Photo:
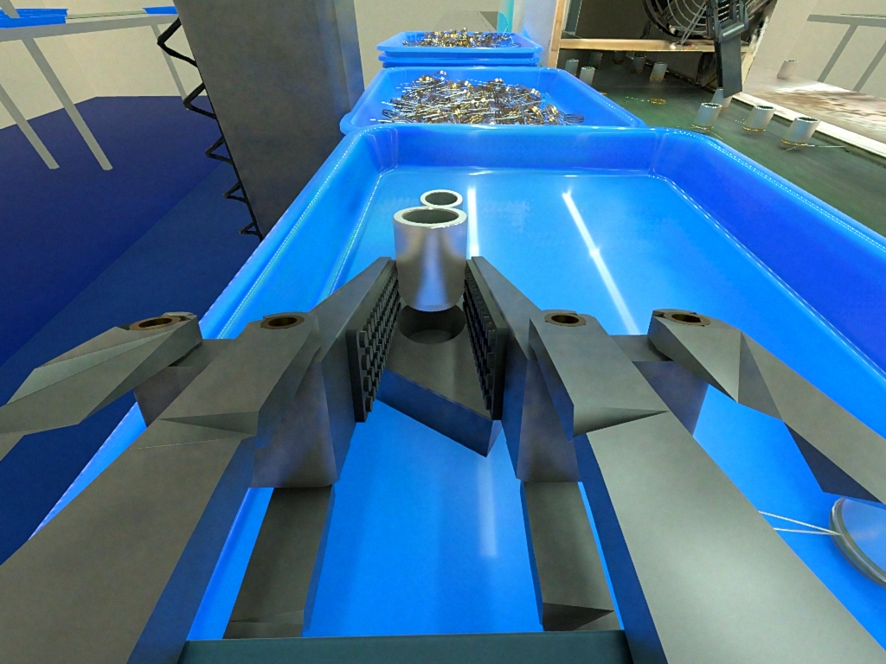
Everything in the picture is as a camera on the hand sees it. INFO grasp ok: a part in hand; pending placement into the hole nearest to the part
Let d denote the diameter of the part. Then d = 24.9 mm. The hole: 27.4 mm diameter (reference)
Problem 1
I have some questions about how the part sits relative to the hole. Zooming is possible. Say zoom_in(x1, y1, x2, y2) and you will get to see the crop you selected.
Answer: zoom_in(320, 180, 530, 390)
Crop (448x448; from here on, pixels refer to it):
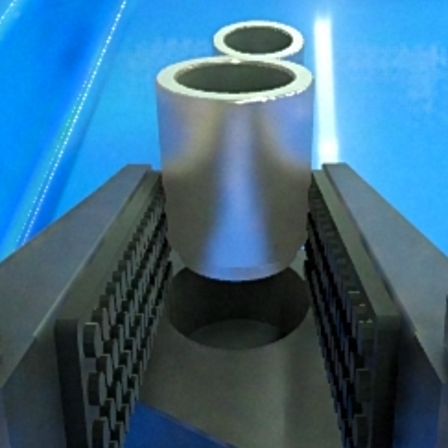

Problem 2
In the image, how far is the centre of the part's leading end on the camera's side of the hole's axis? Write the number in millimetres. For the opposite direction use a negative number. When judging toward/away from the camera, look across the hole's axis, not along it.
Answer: -1

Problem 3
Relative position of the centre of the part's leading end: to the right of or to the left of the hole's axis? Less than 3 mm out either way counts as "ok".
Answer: ok

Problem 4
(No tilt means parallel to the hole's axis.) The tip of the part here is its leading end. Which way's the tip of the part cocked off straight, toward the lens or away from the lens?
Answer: Toward

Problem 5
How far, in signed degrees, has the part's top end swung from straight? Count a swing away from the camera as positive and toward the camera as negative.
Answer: +10°
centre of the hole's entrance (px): (236, 297)
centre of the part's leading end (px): (237, 252)
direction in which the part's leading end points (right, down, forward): [0.00, 0.83, 0.55]

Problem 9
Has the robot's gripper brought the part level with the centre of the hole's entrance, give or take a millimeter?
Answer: no
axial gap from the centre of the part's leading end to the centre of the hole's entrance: 10 mm
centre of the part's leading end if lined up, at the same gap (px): (235, 254)
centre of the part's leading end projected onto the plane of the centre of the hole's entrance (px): (238, 295)
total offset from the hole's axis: 1 mm
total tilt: 10 degrees
